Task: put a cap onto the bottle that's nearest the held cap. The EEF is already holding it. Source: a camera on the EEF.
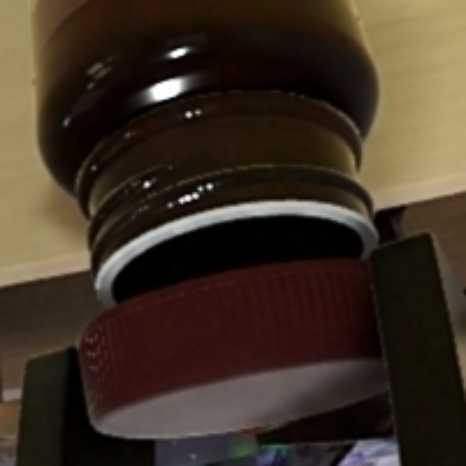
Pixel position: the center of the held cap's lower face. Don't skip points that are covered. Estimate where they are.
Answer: [243, 319]
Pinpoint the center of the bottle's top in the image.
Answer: [239, 276]
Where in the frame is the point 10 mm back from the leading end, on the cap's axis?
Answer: [258, 397]
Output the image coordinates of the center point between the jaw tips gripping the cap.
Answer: [250, 329]
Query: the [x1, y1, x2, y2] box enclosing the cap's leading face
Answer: [77, 257, 407, 363]
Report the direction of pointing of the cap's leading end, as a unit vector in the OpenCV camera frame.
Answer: [-0.16, -0.90, 0.42]
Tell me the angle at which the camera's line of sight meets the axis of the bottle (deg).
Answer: 67
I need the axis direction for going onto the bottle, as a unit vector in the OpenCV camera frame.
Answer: [-0.14, -0.85, 0.50]
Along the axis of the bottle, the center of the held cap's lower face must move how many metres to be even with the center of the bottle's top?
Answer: 0.0047 m
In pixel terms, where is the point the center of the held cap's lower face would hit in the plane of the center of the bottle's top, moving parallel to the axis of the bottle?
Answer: [237, 284]
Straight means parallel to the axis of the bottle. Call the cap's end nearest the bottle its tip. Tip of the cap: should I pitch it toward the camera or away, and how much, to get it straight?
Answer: Away, 6°
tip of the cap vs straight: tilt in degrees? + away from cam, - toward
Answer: -6°
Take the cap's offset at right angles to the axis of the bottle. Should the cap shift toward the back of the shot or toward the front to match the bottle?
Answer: Toward the front
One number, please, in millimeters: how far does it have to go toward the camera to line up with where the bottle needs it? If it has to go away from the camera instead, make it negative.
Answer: +2.3 mm
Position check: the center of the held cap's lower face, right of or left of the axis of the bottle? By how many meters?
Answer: 0.0005 m left
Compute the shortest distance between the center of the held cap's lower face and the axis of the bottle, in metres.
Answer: 0.0023
